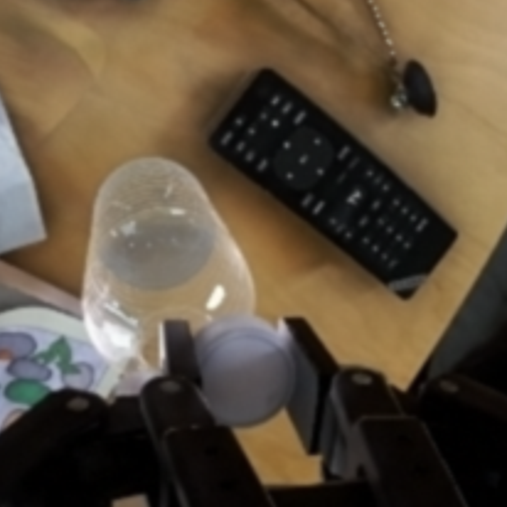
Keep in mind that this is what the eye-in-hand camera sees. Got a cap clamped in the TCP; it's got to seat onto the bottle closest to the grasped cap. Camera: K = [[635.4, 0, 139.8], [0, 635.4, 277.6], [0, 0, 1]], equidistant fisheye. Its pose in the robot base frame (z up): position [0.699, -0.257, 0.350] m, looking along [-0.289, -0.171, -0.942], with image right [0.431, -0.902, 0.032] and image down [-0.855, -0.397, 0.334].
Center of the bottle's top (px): (177, 348)
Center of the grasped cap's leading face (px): (235, 365)
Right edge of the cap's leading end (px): (286, 350)
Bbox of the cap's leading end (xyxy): [182, 313, 287, 414]
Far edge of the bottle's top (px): (188, 386)
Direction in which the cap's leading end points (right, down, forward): [-0.03, -0.20, 0.98]
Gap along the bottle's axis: 28 mm
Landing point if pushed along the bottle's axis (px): (220, 323)
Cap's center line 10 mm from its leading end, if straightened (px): (242, 383)
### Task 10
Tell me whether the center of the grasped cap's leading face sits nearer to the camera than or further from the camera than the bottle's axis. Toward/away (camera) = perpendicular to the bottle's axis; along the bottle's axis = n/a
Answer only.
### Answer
Nearer
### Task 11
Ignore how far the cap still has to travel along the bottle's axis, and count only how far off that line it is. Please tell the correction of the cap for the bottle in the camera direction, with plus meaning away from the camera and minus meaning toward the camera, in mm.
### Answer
+4 mm
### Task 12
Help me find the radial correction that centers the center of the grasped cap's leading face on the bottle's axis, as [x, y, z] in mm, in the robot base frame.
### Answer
[-12.8, 8.2, 0.0]
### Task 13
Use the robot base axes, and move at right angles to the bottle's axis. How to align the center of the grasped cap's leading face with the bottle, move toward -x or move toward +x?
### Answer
-x
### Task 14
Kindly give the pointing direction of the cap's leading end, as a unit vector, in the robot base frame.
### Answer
[-0.12, -0.06, -0.99]
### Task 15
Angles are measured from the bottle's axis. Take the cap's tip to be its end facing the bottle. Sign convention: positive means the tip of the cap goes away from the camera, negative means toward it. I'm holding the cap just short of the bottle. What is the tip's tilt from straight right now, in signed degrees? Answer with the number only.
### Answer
7.6
